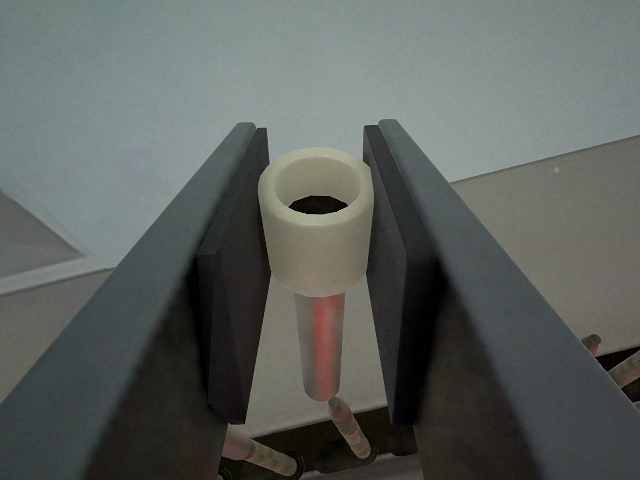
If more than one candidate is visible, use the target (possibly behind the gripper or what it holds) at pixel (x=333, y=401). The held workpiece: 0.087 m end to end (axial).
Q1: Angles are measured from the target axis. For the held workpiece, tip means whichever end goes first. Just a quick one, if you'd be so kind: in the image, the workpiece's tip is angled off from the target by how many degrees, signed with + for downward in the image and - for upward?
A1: +9°

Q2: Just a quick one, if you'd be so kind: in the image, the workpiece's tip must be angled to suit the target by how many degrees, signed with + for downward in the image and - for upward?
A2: -9°

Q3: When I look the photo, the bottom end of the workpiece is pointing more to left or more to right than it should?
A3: left

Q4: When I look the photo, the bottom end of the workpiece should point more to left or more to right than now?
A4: right
